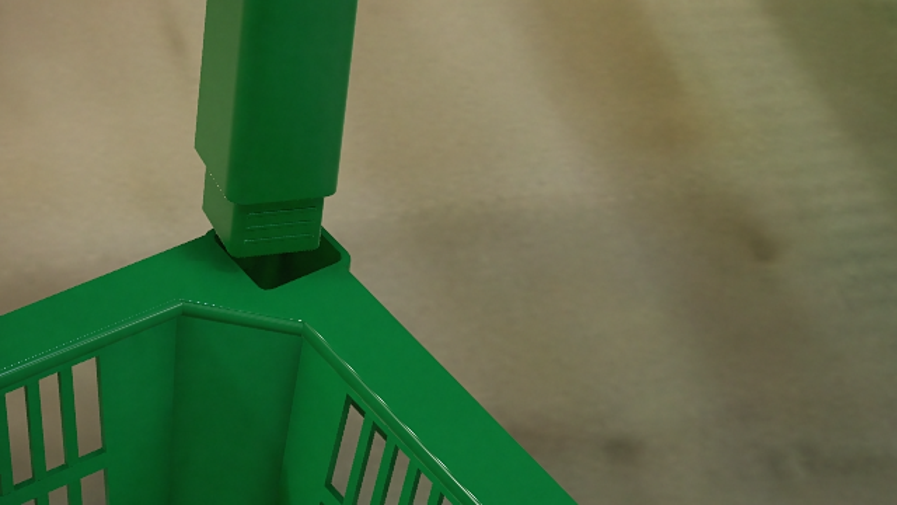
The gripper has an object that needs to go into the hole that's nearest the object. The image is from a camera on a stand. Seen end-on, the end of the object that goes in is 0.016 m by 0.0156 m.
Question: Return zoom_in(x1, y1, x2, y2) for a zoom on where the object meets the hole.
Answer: zoom_in(60, 0, 510, 450)
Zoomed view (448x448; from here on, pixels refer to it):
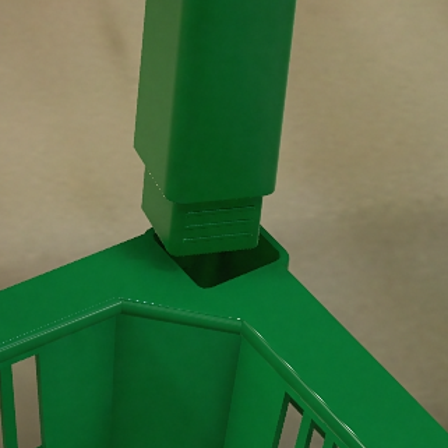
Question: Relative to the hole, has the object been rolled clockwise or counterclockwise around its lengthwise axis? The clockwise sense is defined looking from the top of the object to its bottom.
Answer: Clockwise
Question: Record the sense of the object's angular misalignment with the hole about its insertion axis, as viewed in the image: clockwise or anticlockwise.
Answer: clockwise
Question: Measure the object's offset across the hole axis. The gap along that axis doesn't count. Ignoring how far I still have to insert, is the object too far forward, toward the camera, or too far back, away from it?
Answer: It's too far back.
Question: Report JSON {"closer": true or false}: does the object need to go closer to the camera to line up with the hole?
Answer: {"closer": true}
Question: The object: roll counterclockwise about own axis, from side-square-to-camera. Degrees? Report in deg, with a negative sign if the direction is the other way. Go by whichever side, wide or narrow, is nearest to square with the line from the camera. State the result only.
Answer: 22
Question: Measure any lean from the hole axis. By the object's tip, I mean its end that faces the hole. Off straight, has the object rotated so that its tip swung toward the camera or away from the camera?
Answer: Toward the camera
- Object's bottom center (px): [200, 228]
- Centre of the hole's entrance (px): [216, 245]
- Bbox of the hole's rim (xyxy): [149, 202, 284, 290]
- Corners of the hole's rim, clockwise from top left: [149, 233], [229, 202], [284, 257], [203, 290]
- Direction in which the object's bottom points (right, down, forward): [-0.12, 0.85, 0.52]
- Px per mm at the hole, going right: 6.0
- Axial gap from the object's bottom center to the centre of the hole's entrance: 2.5 mm
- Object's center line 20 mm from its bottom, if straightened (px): [206, 135]
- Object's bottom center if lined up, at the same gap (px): [217, 234]
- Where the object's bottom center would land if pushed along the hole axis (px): [199, 240]
